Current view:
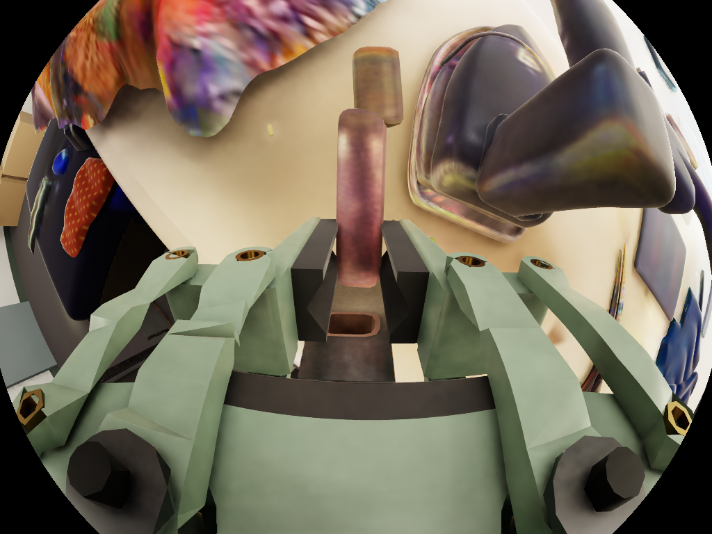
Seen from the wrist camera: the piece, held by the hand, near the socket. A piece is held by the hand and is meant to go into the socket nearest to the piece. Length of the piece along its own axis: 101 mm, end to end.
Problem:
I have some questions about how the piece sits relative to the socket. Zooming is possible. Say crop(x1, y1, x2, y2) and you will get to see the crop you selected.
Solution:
crop(220, 120, 470, 370)
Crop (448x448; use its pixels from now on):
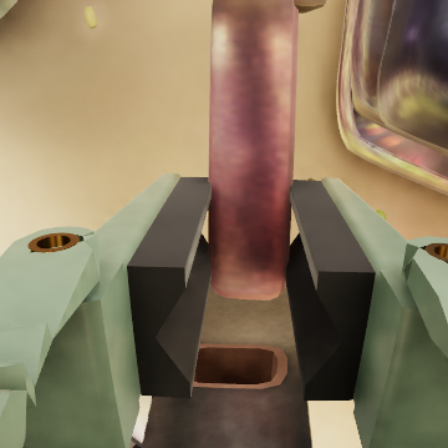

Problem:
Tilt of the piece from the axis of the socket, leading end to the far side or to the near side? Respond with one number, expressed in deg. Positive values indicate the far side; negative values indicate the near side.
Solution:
-14

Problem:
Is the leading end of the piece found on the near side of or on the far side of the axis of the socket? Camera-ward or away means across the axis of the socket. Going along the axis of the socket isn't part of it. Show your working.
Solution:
Leading end at (249, 297), socket at (231, 365)
Gap along the axis ≈ 10.2 mm
Pushed straight in, it lands at (248, 330)
Its miss has a component of 35.4 px to the far side
Scale that way ≈ 2.84 px/mm
Offset = 35.4 / 2.84 = 12.5 mm
Final answer: far side
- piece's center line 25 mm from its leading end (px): (252, 192)
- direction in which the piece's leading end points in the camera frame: [-0.01, 0.95, 0.32]
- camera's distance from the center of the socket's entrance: 10.5 cm
